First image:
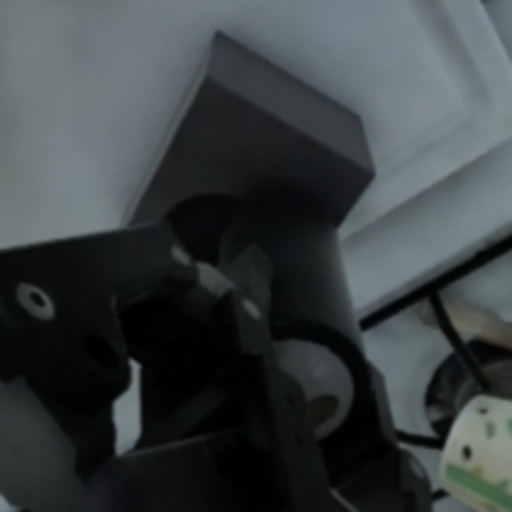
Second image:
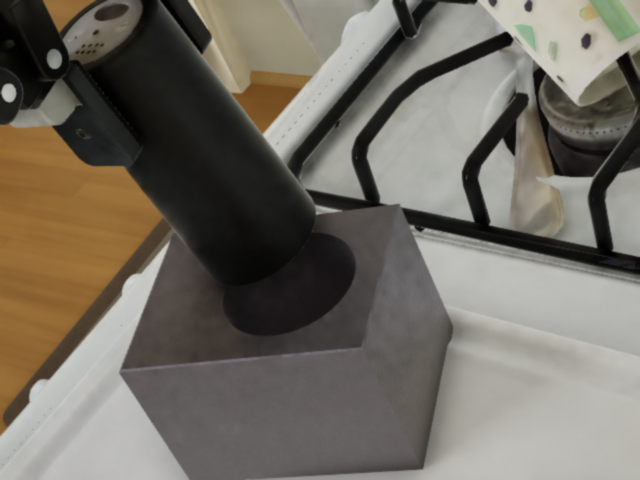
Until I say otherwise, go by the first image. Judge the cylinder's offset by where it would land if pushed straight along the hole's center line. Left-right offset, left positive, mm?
-22.0 mm

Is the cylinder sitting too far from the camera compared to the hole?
No

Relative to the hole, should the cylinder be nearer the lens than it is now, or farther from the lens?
Farther

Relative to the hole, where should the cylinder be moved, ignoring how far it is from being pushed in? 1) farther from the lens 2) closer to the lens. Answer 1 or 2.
1

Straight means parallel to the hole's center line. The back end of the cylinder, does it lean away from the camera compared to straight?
No

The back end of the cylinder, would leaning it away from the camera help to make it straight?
Yes

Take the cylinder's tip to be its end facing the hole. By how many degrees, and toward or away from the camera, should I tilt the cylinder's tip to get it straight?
8 degrees, toward the camera.
